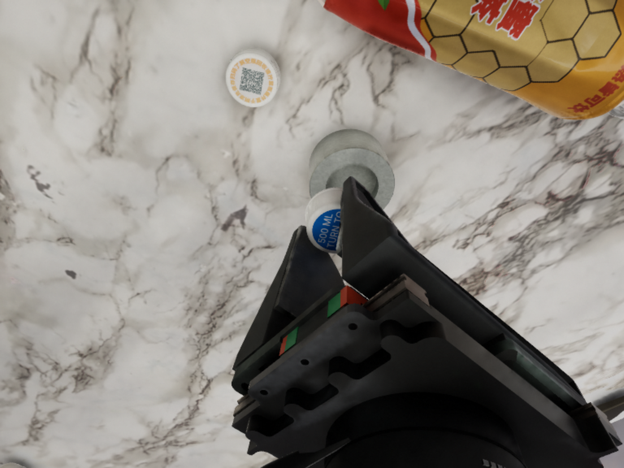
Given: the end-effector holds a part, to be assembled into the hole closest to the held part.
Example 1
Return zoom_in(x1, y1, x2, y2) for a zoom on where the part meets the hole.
zoom_in(260, 120, 410, 270)
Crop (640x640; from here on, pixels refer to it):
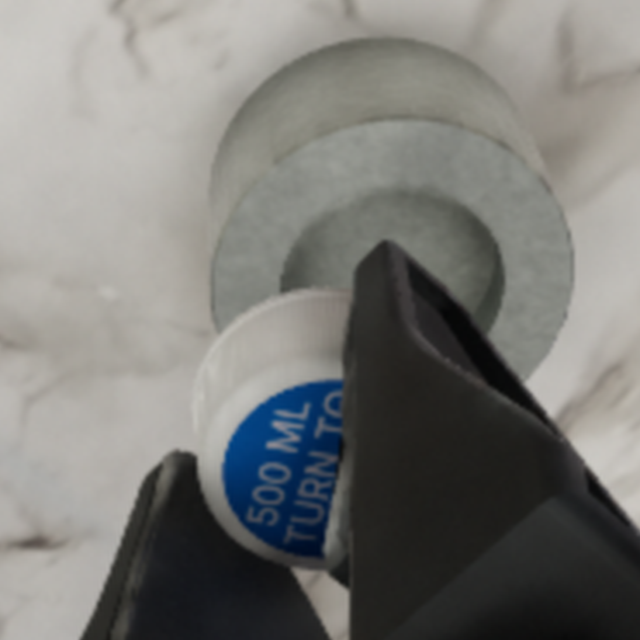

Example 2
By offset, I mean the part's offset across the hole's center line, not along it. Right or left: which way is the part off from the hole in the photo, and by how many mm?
Left, 11.3 mm

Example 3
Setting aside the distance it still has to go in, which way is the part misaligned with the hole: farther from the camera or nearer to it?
Nearer

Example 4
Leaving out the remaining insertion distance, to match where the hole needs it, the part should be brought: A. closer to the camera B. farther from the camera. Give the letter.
B

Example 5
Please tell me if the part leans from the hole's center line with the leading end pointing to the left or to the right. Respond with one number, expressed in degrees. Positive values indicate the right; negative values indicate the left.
0

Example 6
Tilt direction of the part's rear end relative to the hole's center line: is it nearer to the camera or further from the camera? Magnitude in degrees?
1° further

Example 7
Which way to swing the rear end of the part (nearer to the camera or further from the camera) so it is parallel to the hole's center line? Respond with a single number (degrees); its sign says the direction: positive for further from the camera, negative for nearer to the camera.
-1
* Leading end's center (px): (322, 400)
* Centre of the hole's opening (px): (392, 290)
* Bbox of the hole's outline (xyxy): [279, 186, 504, 387]
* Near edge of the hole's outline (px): (376, 187)
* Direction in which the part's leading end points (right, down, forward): [-0.01, -0.58, 0.81]
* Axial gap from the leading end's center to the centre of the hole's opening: 40.8 mm
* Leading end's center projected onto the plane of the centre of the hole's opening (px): (303, 247)
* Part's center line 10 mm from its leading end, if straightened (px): (327, 446)
